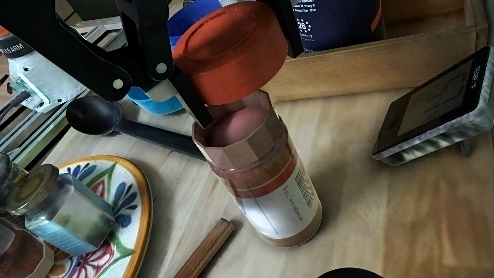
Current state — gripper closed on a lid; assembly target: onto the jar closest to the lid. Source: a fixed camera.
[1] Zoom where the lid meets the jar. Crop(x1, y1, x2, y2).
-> crop(150, 10, 350, 210)
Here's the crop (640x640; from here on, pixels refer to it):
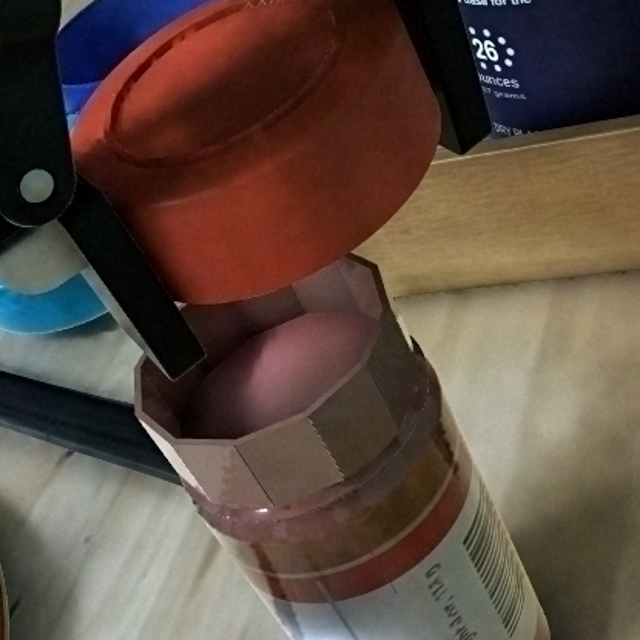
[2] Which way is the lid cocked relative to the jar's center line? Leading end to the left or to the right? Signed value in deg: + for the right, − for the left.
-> +1
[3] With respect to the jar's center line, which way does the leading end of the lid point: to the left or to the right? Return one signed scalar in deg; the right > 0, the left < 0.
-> +1
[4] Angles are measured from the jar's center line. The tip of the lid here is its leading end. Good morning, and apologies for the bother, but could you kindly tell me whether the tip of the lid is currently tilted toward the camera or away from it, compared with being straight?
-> Away
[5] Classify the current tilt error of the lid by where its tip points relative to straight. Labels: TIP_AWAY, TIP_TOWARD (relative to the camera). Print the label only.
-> TIP_AWAY
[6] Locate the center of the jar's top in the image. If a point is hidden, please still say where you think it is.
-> [256, 339]
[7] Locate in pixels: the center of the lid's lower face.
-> [274, 176]
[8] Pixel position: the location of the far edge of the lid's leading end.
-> [228, 103]
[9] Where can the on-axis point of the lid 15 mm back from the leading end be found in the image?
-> [235, 103]
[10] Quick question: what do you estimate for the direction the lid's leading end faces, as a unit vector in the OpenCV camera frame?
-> [0.39, 0.61, 0.69]
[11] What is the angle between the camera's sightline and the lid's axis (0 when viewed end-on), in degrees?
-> 58
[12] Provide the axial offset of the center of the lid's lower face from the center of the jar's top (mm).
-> 27.3
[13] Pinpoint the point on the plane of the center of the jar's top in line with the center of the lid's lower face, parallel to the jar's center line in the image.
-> [336, 296]
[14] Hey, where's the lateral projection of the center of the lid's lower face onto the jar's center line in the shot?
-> [187, 223]
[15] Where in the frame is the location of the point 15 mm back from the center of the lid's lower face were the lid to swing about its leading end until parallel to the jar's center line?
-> [236, 100]
